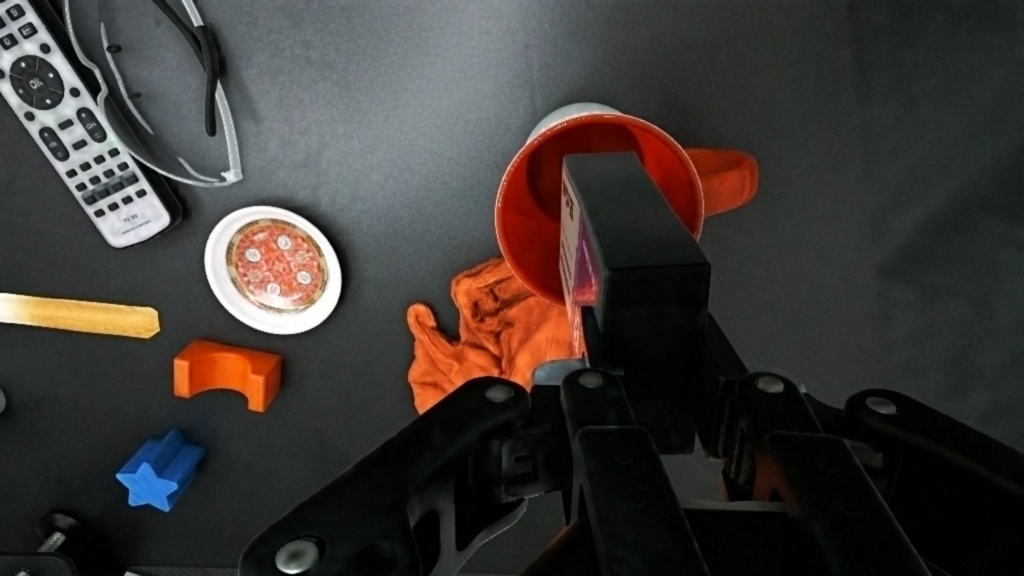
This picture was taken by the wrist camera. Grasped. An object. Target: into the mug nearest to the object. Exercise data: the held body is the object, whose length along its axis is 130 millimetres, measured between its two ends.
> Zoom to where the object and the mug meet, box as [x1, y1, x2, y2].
[360, 0, 820, 460]
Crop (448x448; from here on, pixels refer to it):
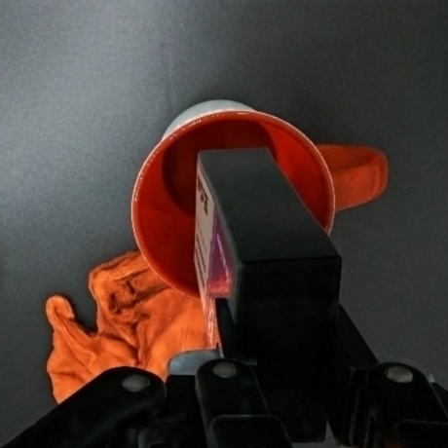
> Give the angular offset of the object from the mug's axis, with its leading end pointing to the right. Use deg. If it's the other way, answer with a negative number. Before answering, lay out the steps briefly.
Leading end at (228, 207)
50 mm back along its center line: (243, 247)
If it were straight, that would be at (239, 245)
The difference has a component of 4.1 px to the right
At about 2.74 px/mm, that's 4.1 / 2.74 = 1.5 mm
Its tail end leans asin(1.5 / 50) = 2° that way, so its leading end points to the left
Answer: -2
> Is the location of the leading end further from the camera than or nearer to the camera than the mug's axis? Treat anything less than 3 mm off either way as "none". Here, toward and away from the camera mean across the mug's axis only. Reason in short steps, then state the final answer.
Leading end at (228, 207), mug at (232, 214)
Gap along the axis ≈ 0.6 mm
Pushed straight in, it lands at (228, 207)
Its miss has a component of 7.9 px nearer to the camera
Scale that way ≈ 2.15 px/mm
Offset = 7.9 / 2.15 = 3.7 mm
Answer: nearer
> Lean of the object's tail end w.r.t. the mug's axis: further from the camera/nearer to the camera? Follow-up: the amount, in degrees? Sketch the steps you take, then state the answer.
Leading end at (228, 207)
50 mm back along its center line: (243, 247)
If it were straight, that would be at (239, 245)
The difference has a component of 2.7 px further from the camera
At about 2.53 px/mm, that's 2.7 / 2.53 = 1.1 mm
Its tail end leans asin(1.1 / 50) = 1° that way, so its leading end points nearer to the camera
Answer: 1° further
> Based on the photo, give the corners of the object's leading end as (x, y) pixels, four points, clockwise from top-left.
(198, 146), (267, 147), (256, 264), (192, 263)
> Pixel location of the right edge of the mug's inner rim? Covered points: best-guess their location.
(326, 187)
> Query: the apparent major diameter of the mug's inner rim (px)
190
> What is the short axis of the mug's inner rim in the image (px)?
178
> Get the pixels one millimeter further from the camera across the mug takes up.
2.1
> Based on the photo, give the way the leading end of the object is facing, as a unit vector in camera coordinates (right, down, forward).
[0.01, -0.40, 0.92]
